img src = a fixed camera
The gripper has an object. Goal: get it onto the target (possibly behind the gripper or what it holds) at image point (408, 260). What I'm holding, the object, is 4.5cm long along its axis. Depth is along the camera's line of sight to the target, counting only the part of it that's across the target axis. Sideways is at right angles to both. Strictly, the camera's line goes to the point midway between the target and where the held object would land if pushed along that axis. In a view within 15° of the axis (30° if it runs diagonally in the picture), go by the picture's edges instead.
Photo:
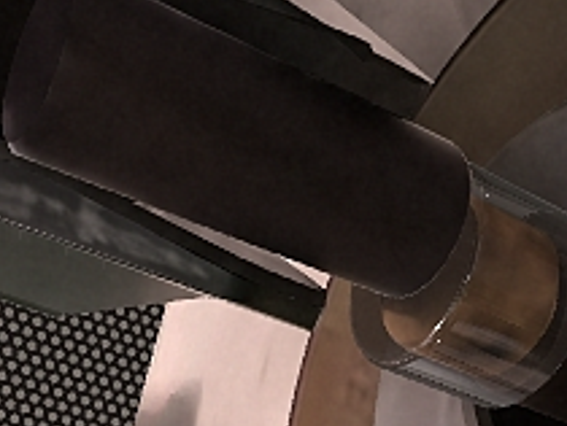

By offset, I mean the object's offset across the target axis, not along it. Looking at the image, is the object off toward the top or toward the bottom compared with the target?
It's off toward the top of the image.
